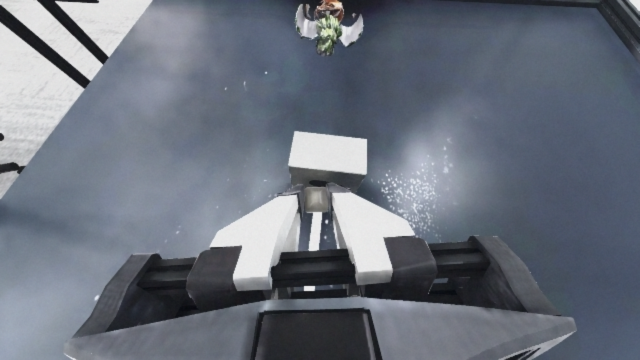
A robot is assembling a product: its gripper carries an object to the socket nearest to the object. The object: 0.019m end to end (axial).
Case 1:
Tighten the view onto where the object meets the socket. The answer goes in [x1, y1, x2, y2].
[260, 160, 360, 260]
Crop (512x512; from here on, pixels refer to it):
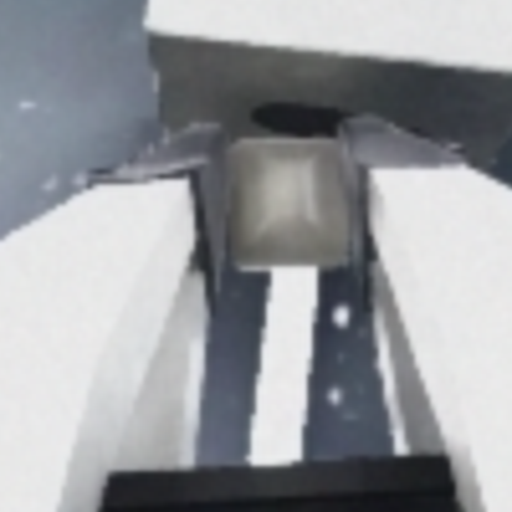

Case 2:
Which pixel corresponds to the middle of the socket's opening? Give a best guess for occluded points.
x=310, y=122

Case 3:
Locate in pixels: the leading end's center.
x=284, y=143

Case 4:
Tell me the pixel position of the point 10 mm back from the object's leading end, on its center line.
x=287, y=205

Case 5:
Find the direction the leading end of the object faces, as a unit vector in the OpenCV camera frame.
[-0.05, -0.91, 0.40]

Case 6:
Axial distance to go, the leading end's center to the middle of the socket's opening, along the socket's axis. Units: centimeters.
0.39 cm

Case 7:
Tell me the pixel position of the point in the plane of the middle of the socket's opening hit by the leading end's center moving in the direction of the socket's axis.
x=287, y=119

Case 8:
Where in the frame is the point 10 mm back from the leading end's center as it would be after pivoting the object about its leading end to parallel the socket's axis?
x=277, y=205

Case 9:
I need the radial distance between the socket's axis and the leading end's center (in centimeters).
0.35
